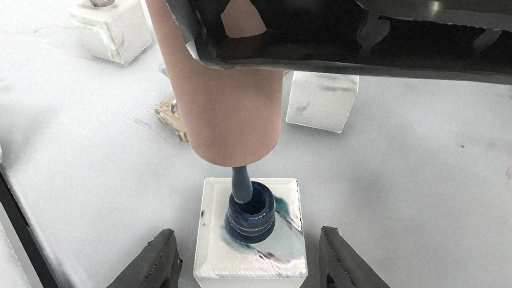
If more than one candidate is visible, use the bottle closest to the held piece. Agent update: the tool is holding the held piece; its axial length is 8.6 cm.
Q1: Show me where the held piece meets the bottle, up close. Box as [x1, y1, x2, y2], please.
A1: [180, 100, 320, 240]
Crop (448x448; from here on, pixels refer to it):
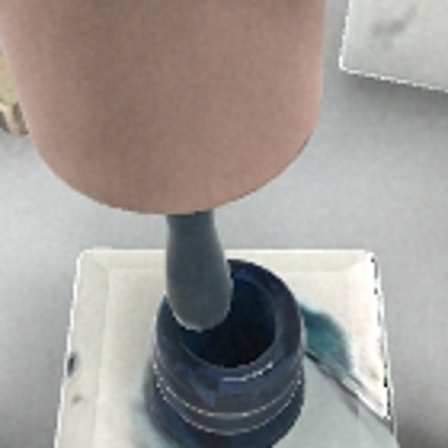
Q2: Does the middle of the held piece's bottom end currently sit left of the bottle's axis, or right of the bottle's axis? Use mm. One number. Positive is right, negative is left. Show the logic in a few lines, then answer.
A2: Lower end at (201, 310), bottle at (228, 317)
Gap along the axis ≈ 2.0 mm
Pushed straight in, it lands at (202, 322)
Its miss has a component of 26.9 px left
Scale that way ≈ 13.03 px/mm
Offset = 26.9 / 13.03 = 2.1 mm
Answer: -2.1
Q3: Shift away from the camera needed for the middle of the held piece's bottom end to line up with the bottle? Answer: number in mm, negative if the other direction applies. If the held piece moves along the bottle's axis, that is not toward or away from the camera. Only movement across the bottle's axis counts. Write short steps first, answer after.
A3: Lower end at (201, 310), bottle at (228, 317)
Gap along the axis ≈ 2.0 mm
Pushed straight in, it lands at (202, 322)
Its miss has a component of 4.2 px toward the camera
Scale that way ≈ 11.9 px/mm
Offset = 4.2 / 11.9 = 0.4 mm
Answer: +0.4
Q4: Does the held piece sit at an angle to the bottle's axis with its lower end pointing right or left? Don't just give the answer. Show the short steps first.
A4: Lower end at (201, 310)
20 mm back along its center line: (181, 150)
If it were straight, that would be at (196, 149)
The difference has a component of 15.0 px left
At about 17.5 px/mm, that's 15.0 / 17.5 = 0.9 mm
Its top leans asin(0.9 / 20) = 3° that way, so its lower end points right
Answer: Right
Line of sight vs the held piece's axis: 27 deg
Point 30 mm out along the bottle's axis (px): (234, 47)
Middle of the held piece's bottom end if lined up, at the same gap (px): (229, 305)
